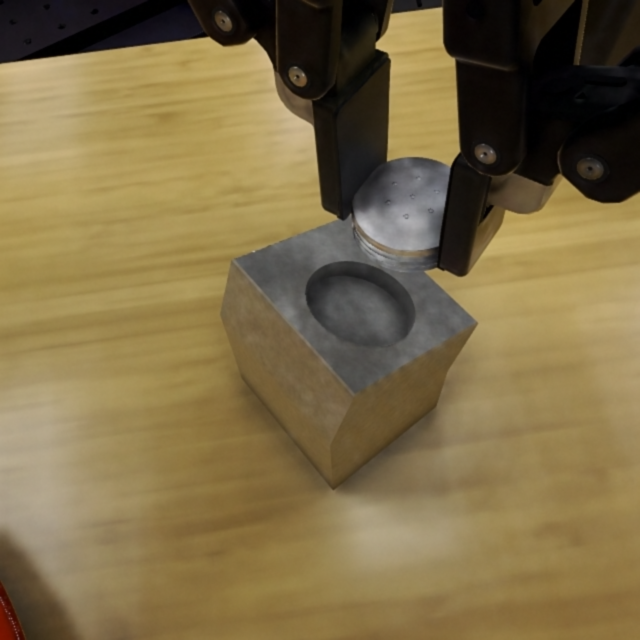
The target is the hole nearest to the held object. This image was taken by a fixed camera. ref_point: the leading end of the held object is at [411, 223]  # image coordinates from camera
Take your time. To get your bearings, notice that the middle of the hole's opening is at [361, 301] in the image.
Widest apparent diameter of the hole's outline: 114 px
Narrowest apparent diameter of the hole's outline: 79 px
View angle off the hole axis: 46°
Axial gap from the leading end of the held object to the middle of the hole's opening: 29 mm
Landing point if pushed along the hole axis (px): [377, 297]
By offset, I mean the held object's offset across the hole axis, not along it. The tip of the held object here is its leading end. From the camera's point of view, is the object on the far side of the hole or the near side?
The far side
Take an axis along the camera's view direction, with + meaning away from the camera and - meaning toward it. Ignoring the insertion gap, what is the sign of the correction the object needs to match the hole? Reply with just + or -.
-
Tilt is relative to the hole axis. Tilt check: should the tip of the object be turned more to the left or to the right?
left
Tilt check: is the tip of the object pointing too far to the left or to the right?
right
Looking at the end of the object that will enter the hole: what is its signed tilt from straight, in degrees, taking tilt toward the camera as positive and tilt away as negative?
-19°
